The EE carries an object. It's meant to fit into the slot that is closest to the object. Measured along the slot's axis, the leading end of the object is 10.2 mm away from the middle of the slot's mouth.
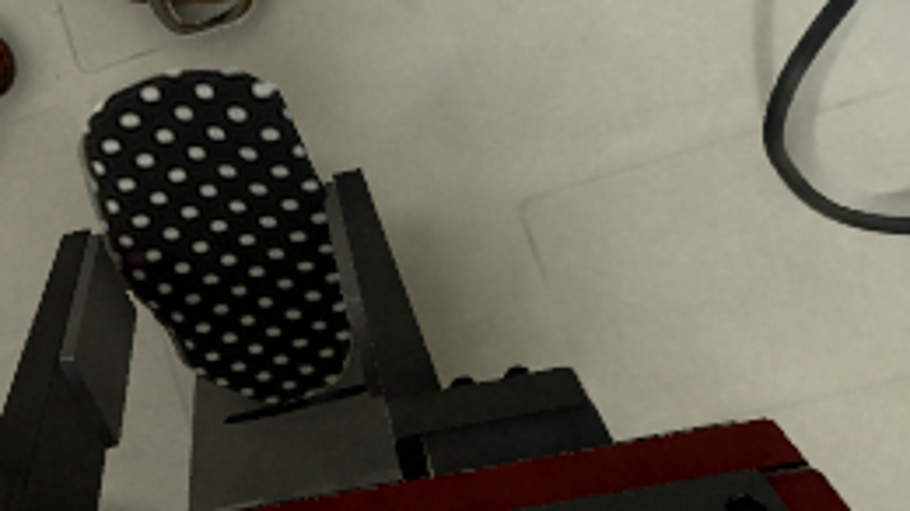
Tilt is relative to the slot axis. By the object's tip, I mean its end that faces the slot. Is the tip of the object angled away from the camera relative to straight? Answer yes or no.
yes

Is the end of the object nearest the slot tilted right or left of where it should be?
left

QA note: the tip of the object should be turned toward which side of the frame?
Right

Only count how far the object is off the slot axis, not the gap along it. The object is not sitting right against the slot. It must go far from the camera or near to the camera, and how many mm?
Far from the camera, by 6.1 mm.
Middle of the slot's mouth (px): (299, 404)
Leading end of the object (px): (290, 400)
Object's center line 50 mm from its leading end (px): (243, 282)
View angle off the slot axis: 40 degrees
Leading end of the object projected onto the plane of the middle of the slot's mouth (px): (301, 423)
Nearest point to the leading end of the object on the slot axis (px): (288, 381)
